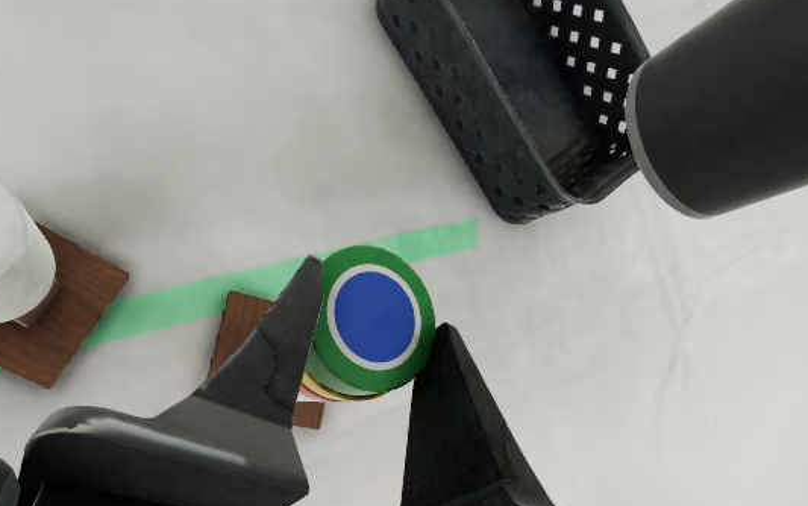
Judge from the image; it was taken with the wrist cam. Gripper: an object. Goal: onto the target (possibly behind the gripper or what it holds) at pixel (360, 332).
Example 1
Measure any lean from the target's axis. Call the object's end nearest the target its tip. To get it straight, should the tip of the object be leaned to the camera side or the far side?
Lean it 7° to the far side.

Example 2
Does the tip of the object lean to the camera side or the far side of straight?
It leans to the camera side, by 7°.

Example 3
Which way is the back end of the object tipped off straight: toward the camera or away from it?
The back end is tipped away from the camera.

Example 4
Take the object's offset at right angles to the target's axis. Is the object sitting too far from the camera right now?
No

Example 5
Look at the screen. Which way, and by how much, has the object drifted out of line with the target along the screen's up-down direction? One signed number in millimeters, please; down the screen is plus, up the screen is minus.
-2.5 mm

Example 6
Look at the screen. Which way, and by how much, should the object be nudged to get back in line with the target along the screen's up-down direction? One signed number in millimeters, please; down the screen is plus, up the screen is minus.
+2.5 mm

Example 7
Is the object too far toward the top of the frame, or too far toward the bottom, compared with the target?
Too far toward the top
